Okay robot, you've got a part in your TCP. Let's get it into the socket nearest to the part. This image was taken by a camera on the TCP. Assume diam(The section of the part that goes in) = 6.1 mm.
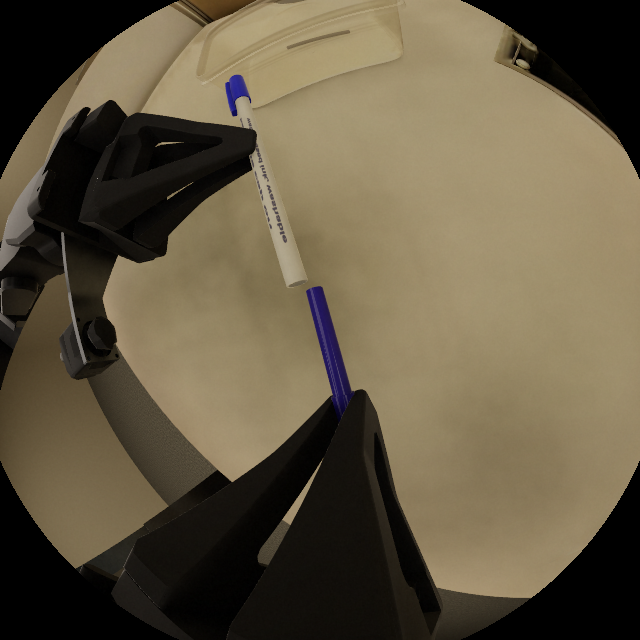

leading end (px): (314, 289)
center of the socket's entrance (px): (297, 283)
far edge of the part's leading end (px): (314, 292)
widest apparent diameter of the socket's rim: 18 px
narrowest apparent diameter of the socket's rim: 4 px
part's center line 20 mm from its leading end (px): (329, 346)
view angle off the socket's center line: 78 degrees
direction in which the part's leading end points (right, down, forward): [-0.25, -0.95, 0.19]
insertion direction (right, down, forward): [-0.31, -0.95, 0.04]
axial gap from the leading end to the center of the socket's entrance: 5 mm
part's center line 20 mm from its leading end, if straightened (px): (332, 345)
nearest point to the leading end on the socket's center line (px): (301, 296)
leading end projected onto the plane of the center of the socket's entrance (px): (310, 276)
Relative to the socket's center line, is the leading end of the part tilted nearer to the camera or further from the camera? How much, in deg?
8 degrees further
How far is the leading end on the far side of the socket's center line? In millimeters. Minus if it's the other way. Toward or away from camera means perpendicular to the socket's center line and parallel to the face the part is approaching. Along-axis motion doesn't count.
-5
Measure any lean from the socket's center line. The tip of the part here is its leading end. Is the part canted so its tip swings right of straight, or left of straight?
Right
